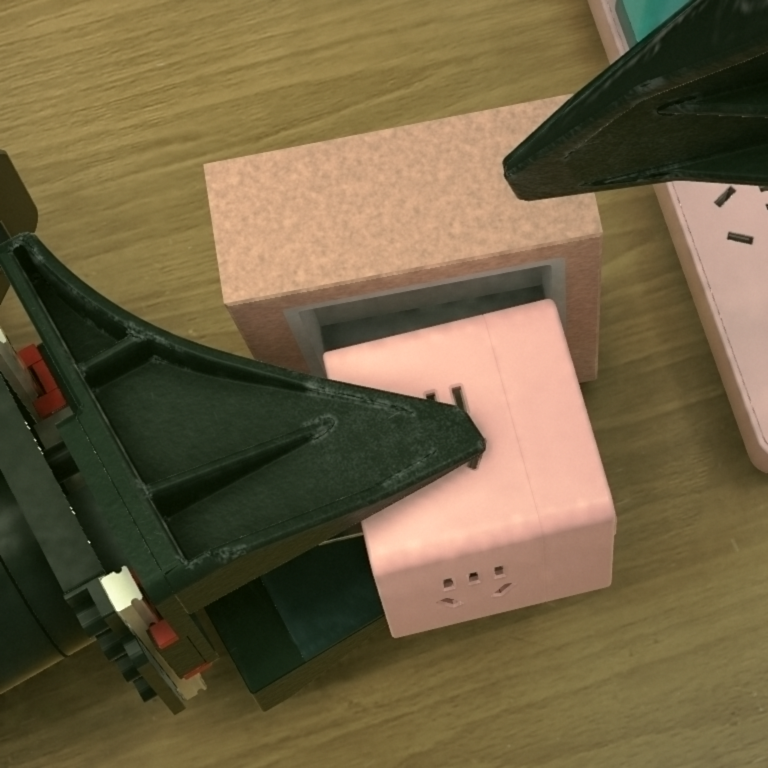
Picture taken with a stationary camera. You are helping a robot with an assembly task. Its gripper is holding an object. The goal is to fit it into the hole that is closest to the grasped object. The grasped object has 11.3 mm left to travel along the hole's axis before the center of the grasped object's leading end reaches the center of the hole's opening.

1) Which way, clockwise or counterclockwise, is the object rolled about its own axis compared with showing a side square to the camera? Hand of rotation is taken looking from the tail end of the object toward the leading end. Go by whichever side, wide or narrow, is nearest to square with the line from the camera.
Clockwise

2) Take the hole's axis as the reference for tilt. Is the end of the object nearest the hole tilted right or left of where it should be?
left

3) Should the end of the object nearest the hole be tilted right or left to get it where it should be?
right

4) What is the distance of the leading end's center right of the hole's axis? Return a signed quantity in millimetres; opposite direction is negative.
1

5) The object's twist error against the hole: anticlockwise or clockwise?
The twist error is clockwise.

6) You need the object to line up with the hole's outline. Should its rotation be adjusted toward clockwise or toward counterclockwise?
It should be adjusted toward counterclockwise.

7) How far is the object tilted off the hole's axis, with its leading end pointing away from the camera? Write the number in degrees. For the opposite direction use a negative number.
8
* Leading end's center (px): [443, 368]
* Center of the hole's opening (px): [433, 328]
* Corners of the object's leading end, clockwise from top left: [320, 348], [552, 293], [554, 386], [345, 436]
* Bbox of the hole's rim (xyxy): [297, 264, 554, 384]
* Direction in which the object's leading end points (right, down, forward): [-0.22, -0.88, 0.42]
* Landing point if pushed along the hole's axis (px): [436, 327]
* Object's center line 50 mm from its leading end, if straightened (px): [477, 556]
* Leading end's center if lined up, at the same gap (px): [440, 369]
